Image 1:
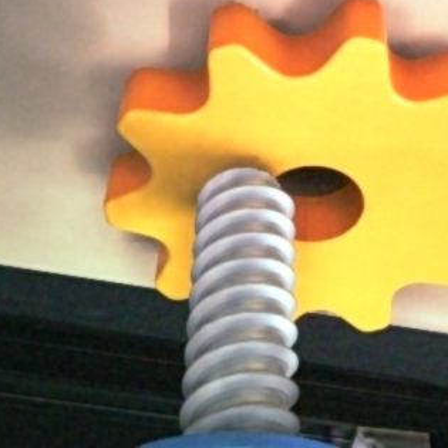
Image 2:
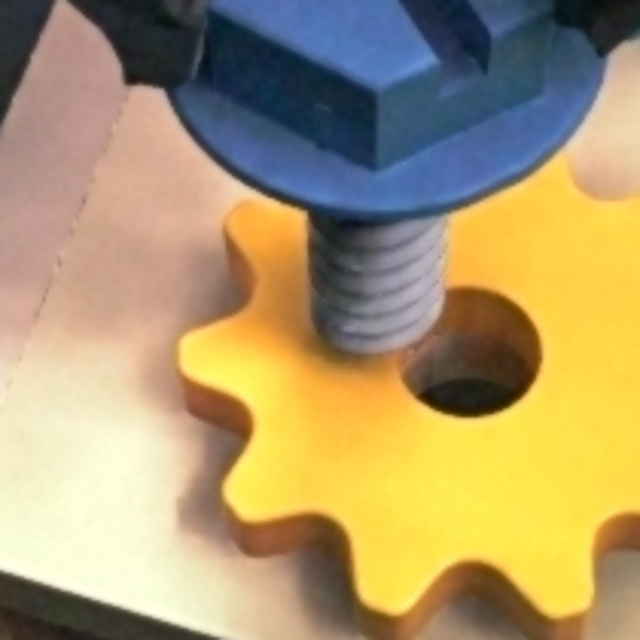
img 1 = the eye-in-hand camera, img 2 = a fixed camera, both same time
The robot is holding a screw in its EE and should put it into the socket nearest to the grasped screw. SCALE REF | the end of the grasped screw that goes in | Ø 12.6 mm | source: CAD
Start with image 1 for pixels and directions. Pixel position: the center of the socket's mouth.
(312,205)

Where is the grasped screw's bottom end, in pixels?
(240,198)

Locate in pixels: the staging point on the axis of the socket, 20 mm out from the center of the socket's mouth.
(314,324)

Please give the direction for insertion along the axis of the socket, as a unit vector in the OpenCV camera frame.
[-0.03, -0.65, 0.76]

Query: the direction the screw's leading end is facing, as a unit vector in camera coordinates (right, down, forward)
[-0.05, -0.65, 0.76]

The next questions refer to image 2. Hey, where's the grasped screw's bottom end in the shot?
(370,309)

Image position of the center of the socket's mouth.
(467,351)

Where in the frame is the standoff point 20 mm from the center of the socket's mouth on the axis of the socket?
(473,247)

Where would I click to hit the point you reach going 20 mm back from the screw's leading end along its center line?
(370,203)

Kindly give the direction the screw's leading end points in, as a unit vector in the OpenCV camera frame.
[0.12, 0.48, 0.87]

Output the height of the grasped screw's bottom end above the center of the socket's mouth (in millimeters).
1.8

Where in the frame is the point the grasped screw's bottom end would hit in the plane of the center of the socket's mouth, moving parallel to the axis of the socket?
(370,318)

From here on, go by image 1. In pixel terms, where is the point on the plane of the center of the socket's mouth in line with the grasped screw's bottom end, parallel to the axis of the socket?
(241,189)

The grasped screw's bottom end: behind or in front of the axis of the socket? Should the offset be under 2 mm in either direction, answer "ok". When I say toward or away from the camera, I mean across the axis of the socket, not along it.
In front

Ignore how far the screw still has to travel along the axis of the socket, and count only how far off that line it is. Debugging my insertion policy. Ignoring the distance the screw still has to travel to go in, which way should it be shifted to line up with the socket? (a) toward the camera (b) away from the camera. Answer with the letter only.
b

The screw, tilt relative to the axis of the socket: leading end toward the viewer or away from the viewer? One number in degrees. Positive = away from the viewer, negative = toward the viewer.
0

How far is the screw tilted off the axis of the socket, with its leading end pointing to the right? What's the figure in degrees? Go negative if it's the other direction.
-1

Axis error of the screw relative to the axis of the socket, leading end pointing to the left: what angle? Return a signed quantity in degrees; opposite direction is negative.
1

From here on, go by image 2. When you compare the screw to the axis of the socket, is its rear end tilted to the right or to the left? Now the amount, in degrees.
1 deg right
